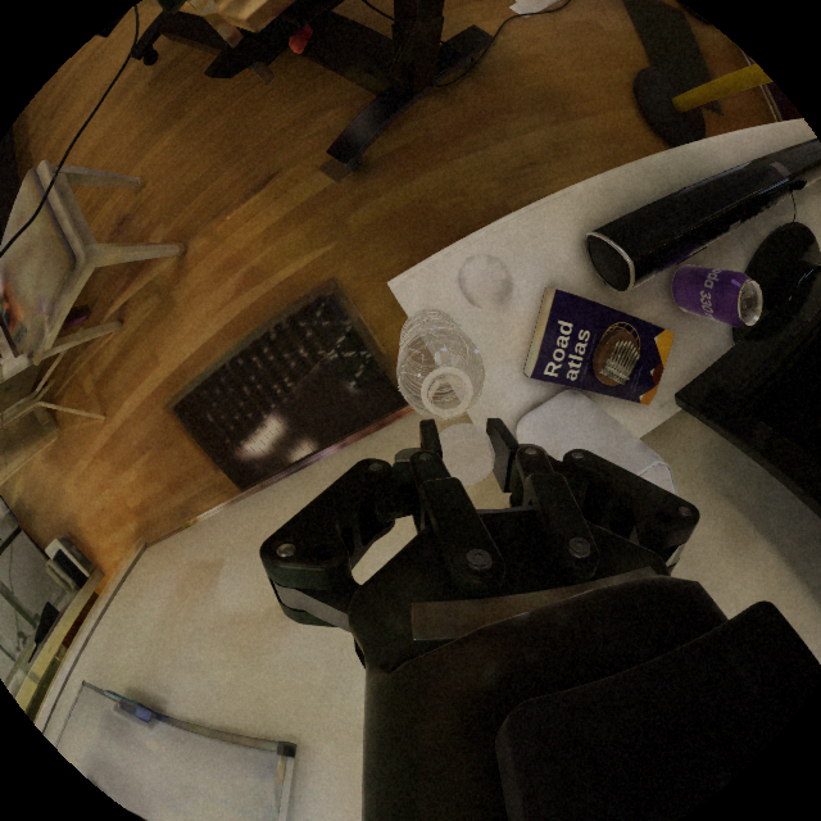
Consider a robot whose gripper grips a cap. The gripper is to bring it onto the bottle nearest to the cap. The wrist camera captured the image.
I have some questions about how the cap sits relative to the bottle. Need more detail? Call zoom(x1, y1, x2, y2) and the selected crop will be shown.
zoom(360, 370, 520, 530)
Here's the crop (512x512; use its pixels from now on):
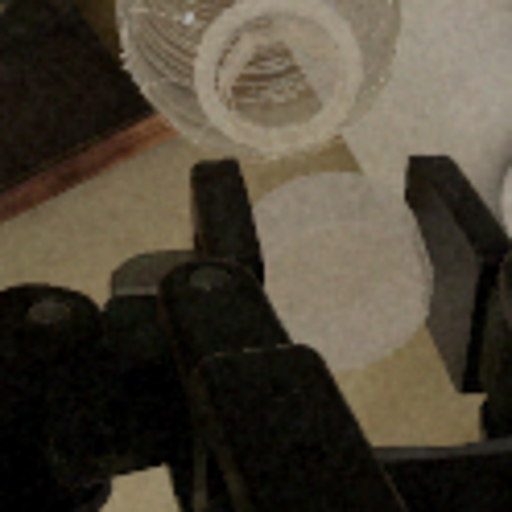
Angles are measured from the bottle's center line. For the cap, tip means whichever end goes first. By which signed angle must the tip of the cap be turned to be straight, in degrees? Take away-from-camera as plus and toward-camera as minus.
+6°
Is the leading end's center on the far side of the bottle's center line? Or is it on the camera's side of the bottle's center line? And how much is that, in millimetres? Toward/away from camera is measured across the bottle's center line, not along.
12 mm to the far side
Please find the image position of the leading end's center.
[326, 249]
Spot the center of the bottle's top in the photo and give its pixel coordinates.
[286, 99]
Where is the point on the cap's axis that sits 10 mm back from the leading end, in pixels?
[335, 289]
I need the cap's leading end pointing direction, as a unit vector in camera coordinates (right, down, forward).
[-0.02, -0.50, 0.87]
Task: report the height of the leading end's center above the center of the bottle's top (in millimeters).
34
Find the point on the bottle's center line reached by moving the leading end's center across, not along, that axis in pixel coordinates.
[311, 185]
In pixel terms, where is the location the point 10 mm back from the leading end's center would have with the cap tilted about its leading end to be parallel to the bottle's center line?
[335, 283]
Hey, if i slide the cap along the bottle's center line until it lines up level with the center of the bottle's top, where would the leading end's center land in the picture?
[299, 155]
